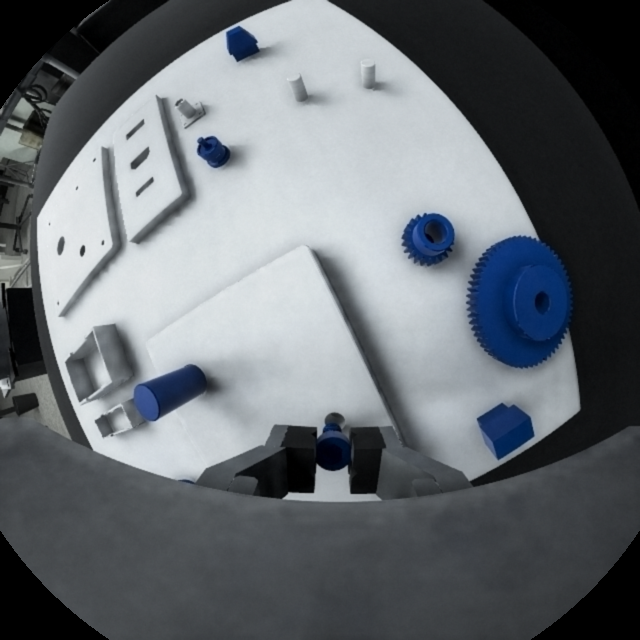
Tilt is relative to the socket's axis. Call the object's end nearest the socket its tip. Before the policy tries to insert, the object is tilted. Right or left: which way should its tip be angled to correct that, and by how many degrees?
Right, 5 degrees
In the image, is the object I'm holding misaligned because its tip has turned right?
No
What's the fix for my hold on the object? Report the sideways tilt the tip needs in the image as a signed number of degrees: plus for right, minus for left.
5°
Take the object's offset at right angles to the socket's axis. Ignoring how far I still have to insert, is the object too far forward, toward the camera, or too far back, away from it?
It's too far back.
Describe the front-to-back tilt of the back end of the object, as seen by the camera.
Leaning toward the camera
